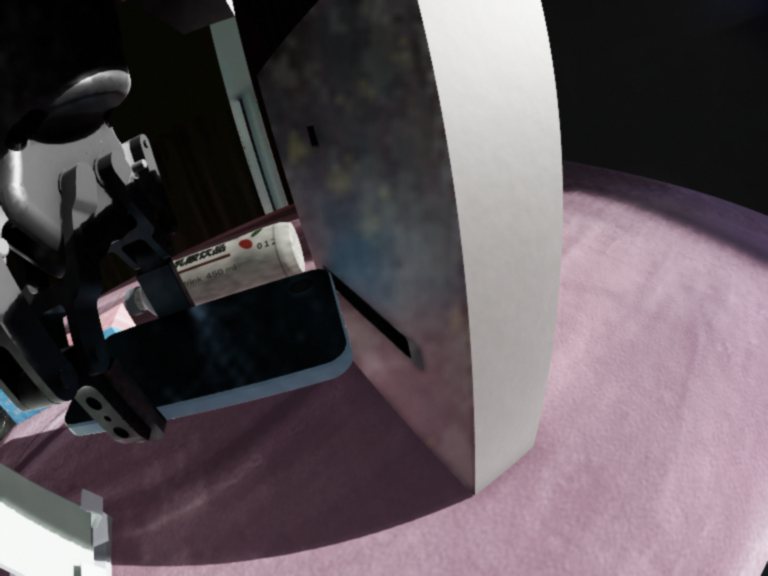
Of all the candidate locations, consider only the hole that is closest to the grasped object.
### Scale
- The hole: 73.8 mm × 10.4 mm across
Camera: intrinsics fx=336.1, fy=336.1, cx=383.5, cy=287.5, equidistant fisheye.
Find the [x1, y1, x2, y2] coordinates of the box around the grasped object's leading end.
[329, 268, 356, 363]

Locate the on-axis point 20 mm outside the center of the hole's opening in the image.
(320,327)

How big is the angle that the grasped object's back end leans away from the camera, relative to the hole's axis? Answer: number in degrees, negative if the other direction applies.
+12

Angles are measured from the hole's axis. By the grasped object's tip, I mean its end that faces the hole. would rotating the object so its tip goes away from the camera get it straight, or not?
yes

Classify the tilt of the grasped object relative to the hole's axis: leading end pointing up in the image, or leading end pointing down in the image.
Down

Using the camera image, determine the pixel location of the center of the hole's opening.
(361,307)

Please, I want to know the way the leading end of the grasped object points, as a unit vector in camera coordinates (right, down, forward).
[0.95, -0.28, 0.13]

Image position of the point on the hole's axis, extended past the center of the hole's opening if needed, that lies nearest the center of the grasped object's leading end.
(345,315)

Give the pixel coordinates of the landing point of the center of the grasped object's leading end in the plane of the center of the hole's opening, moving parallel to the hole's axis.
(357,300)

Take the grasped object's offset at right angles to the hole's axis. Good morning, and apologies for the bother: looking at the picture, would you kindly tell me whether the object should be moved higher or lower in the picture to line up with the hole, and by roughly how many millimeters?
Lower, by 4 mm

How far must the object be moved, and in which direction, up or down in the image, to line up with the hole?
4 mm down

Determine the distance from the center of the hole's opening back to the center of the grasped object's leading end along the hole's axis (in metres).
0.008 m

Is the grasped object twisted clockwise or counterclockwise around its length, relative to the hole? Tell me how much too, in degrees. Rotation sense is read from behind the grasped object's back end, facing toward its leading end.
Clockwise, 3°

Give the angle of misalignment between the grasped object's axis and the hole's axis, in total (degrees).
16°
